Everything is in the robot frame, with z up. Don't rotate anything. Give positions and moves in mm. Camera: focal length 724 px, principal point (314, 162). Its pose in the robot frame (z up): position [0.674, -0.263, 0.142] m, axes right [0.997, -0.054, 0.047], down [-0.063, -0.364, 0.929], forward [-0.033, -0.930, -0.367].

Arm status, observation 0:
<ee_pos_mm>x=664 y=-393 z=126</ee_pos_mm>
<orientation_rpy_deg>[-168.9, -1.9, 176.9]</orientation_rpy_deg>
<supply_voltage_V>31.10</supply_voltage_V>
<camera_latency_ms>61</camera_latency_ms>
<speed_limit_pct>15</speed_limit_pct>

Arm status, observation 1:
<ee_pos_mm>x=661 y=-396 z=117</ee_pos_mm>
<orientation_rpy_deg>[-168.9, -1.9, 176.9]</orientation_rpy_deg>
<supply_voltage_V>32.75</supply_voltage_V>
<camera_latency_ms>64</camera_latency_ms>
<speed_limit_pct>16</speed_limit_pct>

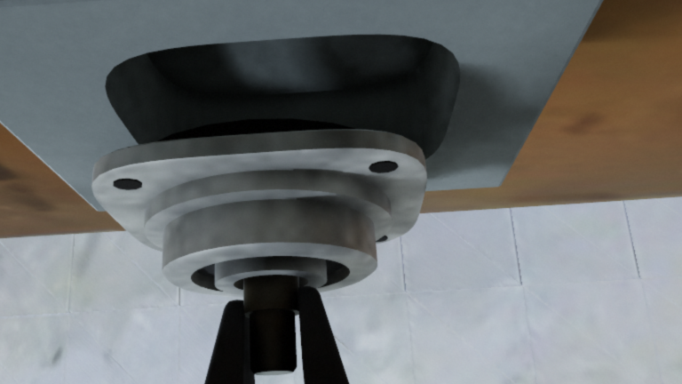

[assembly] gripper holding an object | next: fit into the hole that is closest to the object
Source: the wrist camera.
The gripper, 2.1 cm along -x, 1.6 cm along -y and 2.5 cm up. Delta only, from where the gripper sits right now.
x=-21 y=-16 z=25
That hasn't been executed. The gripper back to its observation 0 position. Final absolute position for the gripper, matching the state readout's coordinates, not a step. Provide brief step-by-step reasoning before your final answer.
Now at x=661 y=-396 z=117
Move by x=3 y=3 z=9
x: 661 + 3 = 664
y: -396 + 3 = -393
z: 117 + 9 = 126
Answer: x=664 y=-393 z=126
